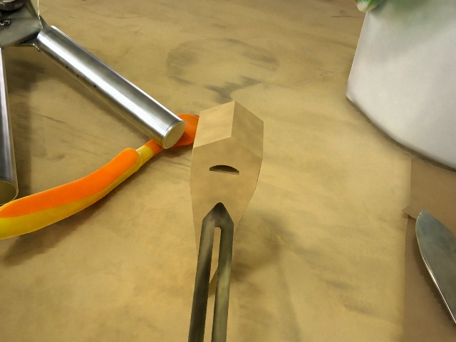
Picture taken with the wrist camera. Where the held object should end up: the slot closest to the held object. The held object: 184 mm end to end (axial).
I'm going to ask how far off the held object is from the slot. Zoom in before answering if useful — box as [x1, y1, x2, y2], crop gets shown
[160, 130, 310, 280]
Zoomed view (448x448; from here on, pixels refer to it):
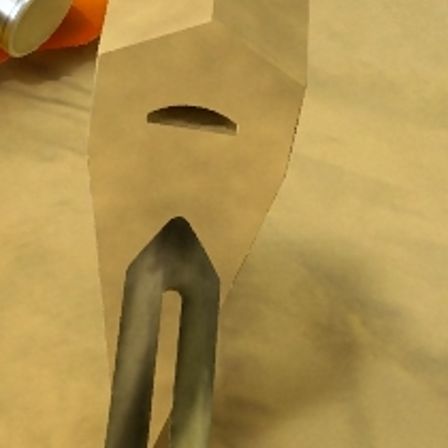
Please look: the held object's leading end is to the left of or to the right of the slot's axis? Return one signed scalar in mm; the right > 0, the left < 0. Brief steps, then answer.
Leading end at (179, 218), slot at (193, 117)
Gap along the axis ≈ 17.5 mm
Pushed straight in, it lands at (191, 119)
Its miss has a component of 2.0 px to the left
Scale that way ≈ 8.82 px/mm
Offset = 2.0 / 8.82 = 0.2 mm
Final answer: -0.2
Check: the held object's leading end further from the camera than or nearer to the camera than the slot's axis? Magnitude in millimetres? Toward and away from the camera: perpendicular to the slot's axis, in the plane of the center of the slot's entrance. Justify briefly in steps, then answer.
Leading end at (179, 218), slot at (193, 117)
Gap along the axis ≈ 17.5 mm
Pushed straight in, it lands at (191, 119)
Its miss has a component of 2.0 px further from the camera
Scale that way ≈ 7.04 px/mm
Offset = 2.0 / 7.04 = 0.3 mm
Final answer: Further, 0.3 mm
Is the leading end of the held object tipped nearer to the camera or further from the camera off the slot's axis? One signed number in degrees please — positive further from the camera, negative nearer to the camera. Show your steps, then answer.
If it were straight, the held object would be seen about 40° from end-on
It's seen about 53° from end-on
Its rear end leans 53 - 40 = 13° further from the camera, so its leading end points nearer to the camera
Final answer: -13
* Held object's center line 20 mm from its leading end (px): (160, 382)
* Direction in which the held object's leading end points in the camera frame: [0.08, -0.75, 0.65]
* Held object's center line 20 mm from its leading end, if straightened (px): (163, 354)
